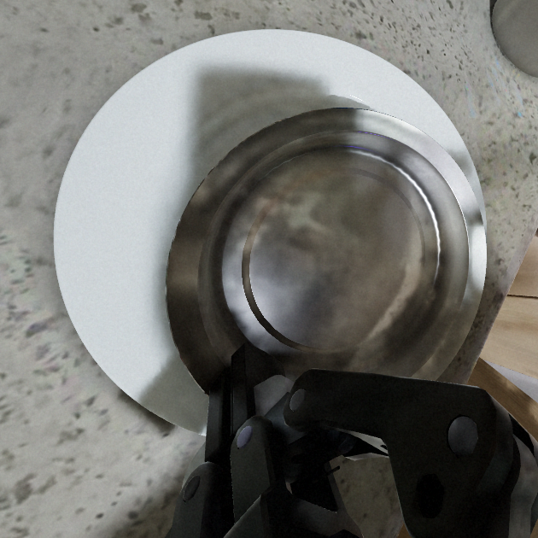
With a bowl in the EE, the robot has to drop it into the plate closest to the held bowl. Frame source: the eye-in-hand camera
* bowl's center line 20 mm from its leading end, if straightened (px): [356, 257]
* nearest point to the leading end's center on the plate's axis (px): [337, 205]
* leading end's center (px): [344, 259]

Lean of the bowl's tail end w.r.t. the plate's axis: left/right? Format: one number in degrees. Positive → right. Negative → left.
4

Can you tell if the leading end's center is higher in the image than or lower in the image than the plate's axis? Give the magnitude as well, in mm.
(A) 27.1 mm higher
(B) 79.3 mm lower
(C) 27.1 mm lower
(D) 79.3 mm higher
C

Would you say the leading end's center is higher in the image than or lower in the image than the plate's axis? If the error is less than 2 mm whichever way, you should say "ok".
lower

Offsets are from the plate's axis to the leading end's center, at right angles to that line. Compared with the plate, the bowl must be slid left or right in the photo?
Left

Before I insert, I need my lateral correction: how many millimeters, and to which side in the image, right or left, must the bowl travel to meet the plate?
4.7 mm, left
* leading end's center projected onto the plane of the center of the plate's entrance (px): [337, 260]

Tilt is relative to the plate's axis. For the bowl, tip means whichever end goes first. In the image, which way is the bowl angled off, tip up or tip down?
Tip up

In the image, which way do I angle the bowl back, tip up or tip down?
Tip down
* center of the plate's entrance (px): [330, 210]
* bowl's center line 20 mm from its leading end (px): [359, 266]
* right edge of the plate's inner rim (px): [481, 221]
